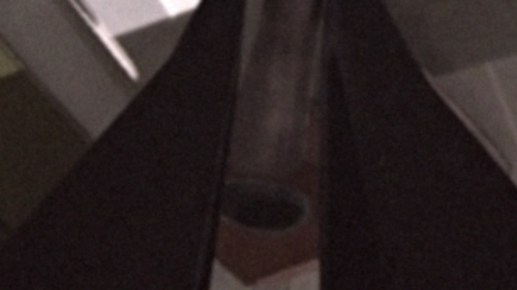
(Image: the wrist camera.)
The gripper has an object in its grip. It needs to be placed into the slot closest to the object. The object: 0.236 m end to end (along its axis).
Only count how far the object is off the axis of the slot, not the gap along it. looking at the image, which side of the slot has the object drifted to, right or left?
right
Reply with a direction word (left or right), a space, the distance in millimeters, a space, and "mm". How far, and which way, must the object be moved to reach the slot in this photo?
left 1.0 mm
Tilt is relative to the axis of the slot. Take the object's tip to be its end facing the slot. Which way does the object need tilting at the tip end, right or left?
Right
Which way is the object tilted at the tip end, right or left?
Left
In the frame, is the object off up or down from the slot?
up
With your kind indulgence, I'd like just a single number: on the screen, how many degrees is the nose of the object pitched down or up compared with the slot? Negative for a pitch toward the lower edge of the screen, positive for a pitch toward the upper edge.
-22°
